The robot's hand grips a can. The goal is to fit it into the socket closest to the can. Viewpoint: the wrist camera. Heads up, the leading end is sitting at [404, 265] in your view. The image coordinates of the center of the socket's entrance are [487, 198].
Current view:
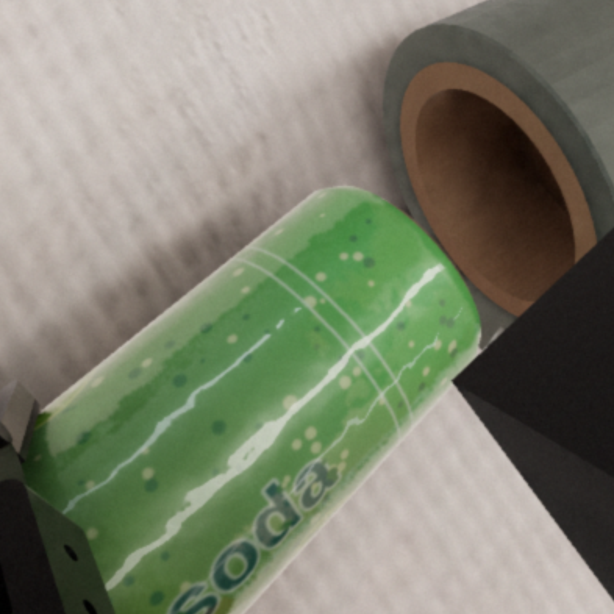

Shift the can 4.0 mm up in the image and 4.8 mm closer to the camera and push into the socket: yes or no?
No. Tilt the can's tail end 11° up in the image, pivoting on its leading end. Then make that move, and guide it straight in.
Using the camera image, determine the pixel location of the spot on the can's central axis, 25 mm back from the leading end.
[331, 333]
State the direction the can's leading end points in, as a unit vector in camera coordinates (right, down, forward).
[0.67, -0.58, 0.47]
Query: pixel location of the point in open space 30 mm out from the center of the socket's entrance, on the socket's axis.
[394, 252]
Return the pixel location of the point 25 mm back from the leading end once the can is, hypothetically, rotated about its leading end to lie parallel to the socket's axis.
[319, 316]
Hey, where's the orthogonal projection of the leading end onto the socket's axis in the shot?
[403, 247]
